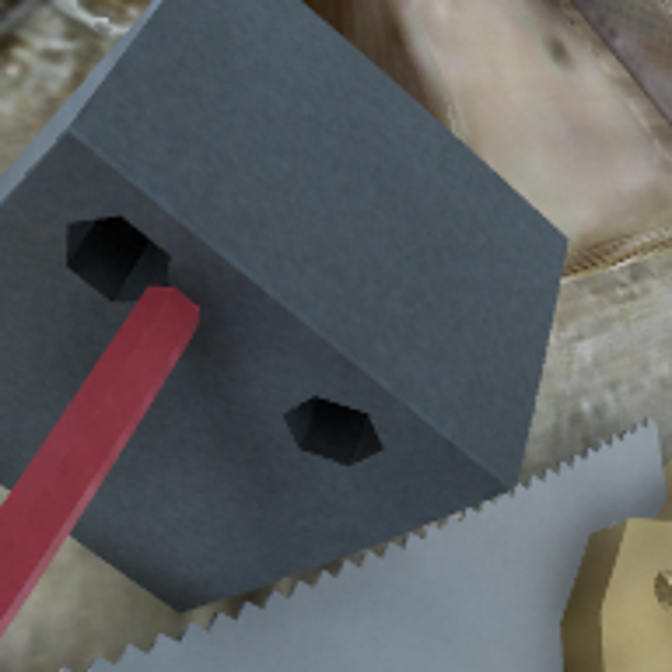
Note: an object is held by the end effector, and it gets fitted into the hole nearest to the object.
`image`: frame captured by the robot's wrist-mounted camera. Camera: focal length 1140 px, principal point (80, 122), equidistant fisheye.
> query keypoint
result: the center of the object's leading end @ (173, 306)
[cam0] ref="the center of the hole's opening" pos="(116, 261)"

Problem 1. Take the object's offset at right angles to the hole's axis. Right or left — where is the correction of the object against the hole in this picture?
Left
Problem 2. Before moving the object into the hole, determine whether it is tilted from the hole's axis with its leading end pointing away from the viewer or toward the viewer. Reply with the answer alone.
toward
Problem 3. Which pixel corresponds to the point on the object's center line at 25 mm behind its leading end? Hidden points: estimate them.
(31, 526)
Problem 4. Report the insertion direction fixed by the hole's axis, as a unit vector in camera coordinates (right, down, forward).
[0.43, -0.58, 0.69]
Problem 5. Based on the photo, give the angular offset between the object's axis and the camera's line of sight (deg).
58°
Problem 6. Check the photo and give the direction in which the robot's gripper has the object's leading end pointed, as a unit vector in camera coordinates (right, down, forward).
[0.49, -0.62, 0.61]
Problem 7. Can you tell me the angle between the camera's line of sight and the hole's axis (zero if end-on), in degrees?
51°
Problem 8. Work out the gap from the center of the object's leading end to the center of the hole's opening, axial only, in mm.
1.5 mm
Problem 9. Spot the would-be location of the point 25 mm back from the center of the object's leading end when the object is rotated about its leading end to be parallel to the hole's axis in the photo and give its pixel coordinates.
(50, 523)
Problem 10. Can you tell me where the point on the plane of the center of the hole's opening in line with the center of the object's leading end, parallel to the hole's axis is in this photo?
(179, 295)
